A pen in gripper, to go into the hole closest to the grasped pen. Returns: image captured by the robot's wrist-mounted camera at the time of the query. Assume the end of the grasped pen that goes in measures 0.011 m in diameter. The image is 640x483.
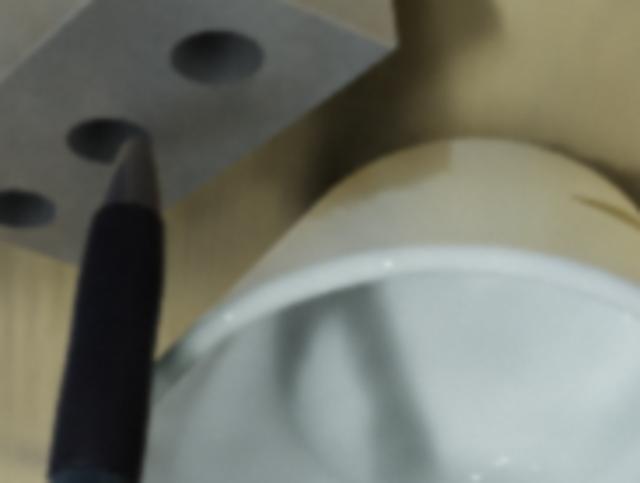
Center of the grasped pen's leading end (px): (138, 145)
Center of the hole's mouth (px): (109, 141)
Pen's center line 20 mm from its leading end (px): (123, 260)
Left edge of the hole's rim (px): (66, 139)
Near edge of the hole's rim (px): (110, 118)
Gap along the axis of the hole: 1.3 mm
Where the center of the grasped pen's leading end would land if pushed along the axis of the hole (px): (139, 137)
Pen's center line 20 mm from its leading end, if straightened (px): (134, 272)

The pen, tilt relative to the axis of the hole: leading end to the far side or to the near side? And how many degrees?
8 degrees to the far side

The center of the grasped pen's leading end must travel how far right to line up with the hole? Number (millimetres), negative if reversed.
-4.1

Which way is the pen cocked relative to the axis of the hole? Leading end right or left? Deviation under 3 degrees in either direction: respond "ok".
Right

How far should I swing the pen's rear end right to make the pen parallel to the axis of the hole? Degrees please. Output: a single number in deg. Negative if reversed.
5
